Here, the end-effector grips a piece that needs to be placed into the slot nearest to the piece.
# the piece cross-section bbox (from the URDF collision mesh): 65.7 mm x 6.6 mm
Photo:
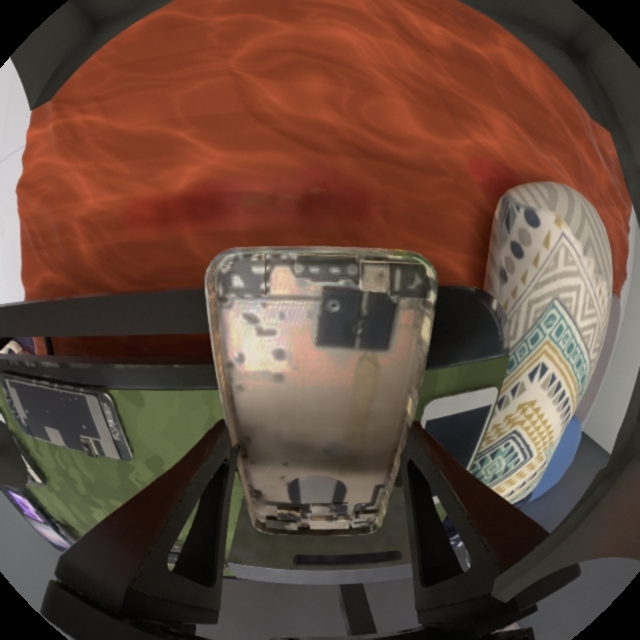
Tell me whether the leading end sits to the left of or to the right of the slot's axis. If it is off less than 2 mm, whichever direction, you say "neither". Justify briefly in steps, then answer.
Leading end at [316, 531], slot at [348, 559]
Gap along the axis ≈ 32.9 mm
Pushed straight in, it lands at [316, 554]
Its miss has a component of 31.9 px to the left
Scale that way ≈ 1.66 px/mm
Offset = 31.9 / 1.66 = 19.2 mm
Final answer: Left
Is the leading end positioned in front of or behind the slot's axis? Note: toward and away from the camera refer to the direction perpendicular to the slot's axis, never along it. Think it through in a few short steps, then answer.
Leading end at [316, 531], slot at [348, 559]
Gap along the axis ≈ 32.9 mm
Pushed straight in, it lands at [316, 554]
Its miss has a component of 2.2 px away from the viewer
Scale that way ≈ 1.35 px/mm
Offset = 2.2 / 1.35 = 1.6 mm
Final answer: Behind
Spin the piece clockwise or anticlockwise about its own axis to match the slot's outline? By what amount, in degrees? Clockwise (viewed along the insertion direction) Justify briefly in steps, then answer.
Across its leading end, its midline runs from [264, 529] to [368, 530]
Matched to the slot, that would run from [264, 529] to [368, 530]
So it's rolled about 0°
Final answer: 0°
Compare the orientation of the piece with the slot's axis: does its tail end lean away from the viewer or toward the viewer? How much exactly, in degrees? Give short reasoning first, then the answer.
If it were straight, the piece would be seen about 28° from end-on
It's seen about 27° from end-on
Its tail end leans 28 - 27 = 1° toward the viewer, so its leading end points away from the viewer
Final answer: 1° toward
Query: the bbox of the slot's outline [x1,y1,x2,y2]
[292, 549, 402, 564]
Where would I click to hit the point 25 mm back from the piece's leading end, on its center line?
[317, 509]
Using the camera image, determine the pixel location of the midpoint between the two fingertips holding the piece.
[318, 433]
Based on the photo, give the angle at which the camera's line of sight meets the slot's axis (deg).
23
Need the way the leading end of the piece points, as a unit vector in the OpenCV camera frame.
[-0.02, 0.94, 0.33]
